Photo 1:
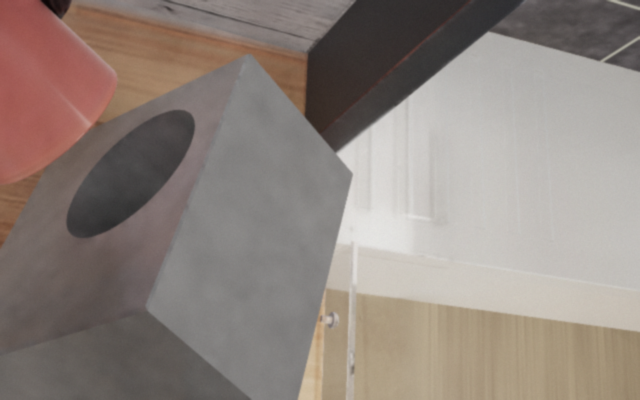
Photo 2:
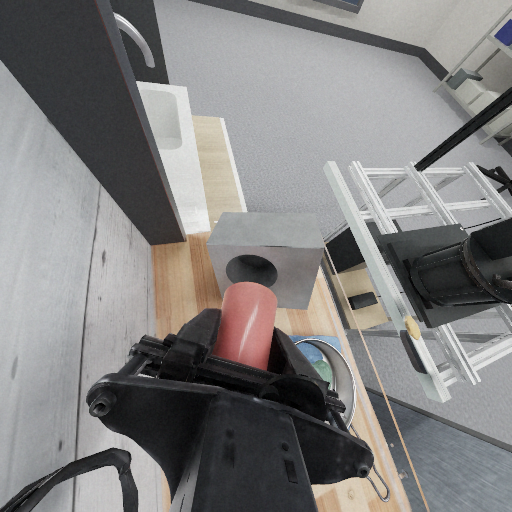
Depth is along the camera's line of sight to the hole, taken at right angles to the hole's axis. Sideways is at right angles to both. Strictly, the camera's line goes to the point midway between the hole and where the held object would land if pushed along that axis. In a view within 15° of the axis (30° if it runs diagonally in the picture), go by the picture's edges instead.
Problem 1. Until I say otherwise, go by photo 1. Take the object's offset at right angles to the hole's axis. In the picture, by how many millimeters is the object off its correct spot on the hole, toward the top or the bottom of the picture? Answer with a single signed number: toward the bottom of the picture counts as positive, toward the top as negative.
+5.0 mm
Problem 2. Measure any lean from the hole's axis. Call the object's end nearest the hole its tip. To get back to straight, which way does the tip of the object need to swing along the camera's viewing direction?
Toward the camera
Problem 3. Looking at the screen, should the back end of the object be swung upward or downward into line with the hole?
downward
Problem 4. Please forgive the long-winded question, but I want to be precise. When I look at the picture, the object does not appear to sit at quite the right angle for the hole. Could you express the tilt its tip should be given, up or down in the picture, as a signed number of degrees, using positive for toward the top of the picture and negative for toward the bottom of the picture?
+3°
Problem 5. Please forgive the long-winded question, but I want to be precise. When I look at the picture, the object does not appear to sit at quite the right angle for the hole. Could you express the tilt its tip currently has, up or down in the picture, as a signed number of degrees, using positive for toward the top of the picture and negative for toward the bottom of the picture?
-3°
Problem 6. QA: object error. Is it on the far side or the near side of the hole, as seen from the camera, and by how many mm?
Far side, 2.3 mm
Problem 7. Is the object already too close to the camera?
No
